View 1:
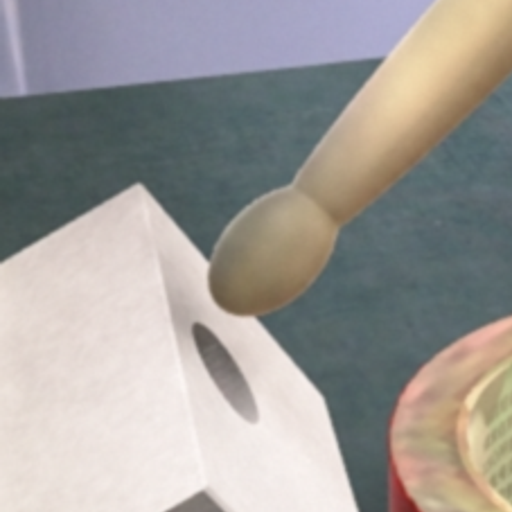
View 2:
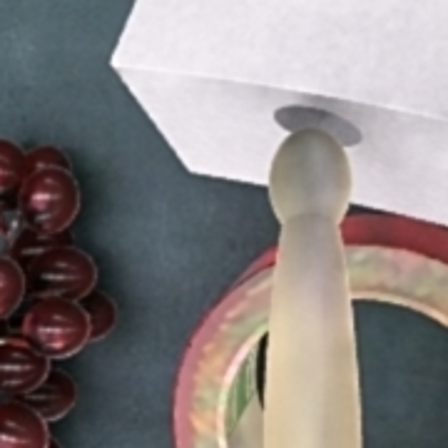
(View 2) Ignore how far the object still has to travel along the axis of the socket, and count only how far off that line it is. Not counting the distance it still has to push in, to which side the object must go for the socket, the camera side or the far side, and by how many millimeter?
To the far side, 10 mm.

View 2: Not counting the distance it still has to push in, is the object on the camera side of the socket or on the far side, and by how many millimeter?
On the camera side, 10 mm.

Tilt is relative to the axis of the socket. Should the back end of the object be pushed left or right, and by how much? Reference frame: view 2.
Left, 15°

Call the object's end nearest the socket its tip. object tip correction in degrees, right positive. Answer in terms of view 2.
15

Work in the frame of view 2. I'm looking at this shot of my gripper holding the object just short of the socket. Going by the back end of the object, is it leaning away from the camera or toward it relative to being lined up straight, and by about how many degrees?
Toward the camera, 13°

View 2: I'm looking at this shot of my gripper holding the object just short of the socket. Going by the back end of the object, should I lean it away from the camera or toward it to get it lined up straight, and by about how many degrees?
Away from the camera, 13°

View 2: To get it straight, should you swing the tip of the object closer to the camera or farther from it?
closer
